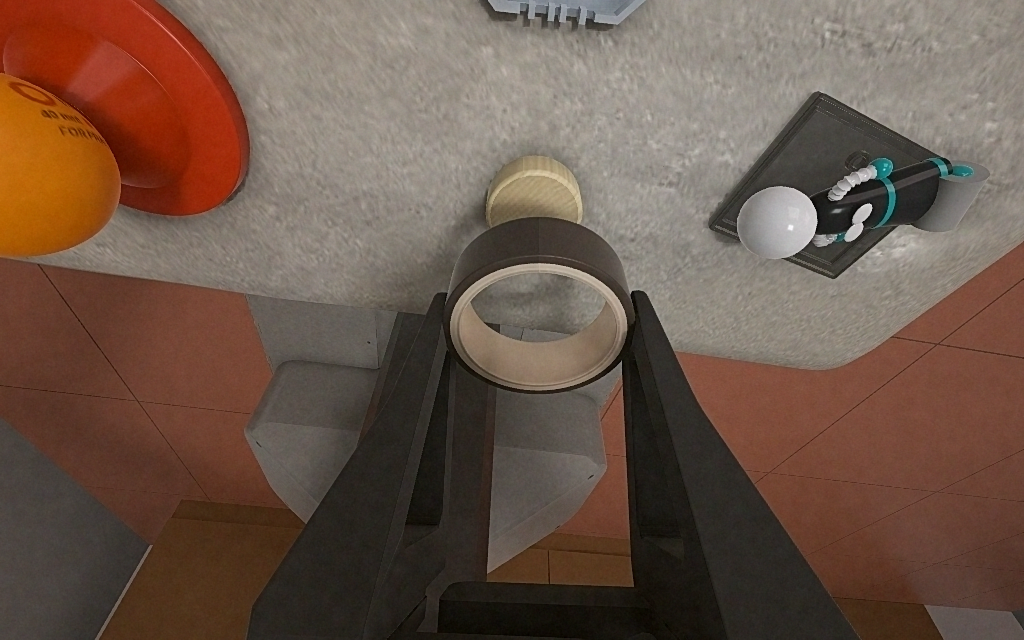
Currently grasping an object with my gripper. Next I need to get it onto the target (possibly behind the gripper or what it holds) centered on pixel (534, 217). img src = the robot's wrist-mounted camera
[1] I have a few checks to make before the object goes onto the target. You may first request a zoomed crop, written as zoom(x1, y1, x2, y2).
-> zoom(360, 60, 680, 380)
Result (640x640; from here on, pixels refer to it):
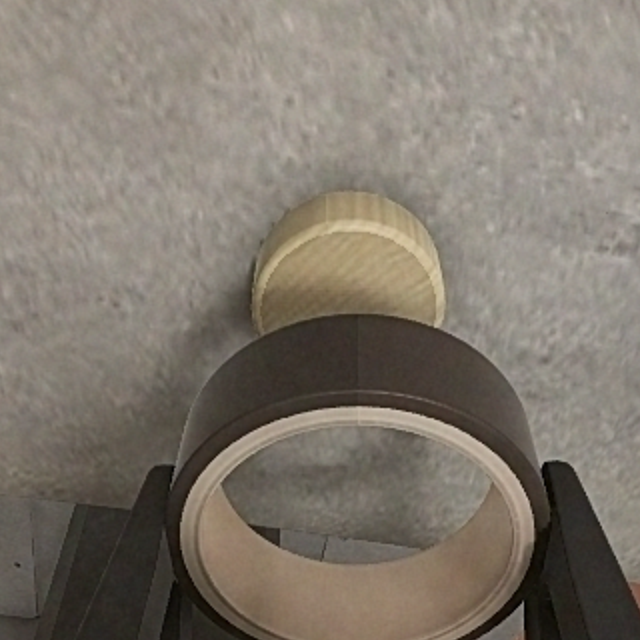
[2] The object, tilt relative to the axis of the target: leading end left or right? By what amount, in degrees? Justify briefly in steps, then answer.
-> Leading end at (354, 466)
10 mm back along its center line: (355, 514)
If it were straight, that would be at (356, 515)
The difference has a component of 1.6 px left
At about 7.54 px/mm, that's 1.6 / 7.54 = 0.2 mm
Its tail end leans asin(0.2 / 10) = 1° that way, so its leading end points right
Answer: right, 1°
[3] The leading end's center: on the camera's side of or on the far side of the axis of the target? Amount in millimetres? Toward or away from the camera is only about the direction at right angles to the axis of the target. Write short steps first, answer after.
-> Leading end at (354, 466), target at (348, 314)
Gap along the axis ≈ 33.6 mm
Pushed straight on, it lands at (350, 337)
Its miss has a component of 23.3 px away from the camera
Scale that way ≈ 5.21 px/mm
Offset = 23.3 / 5.21 = 4.5 mm
Answer: far side, 4.5 mm
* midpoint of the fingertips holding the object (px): (355, 479)
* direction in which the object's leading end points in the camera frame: [0.04, -0.68, 0.73]
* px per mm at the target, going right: 6.0
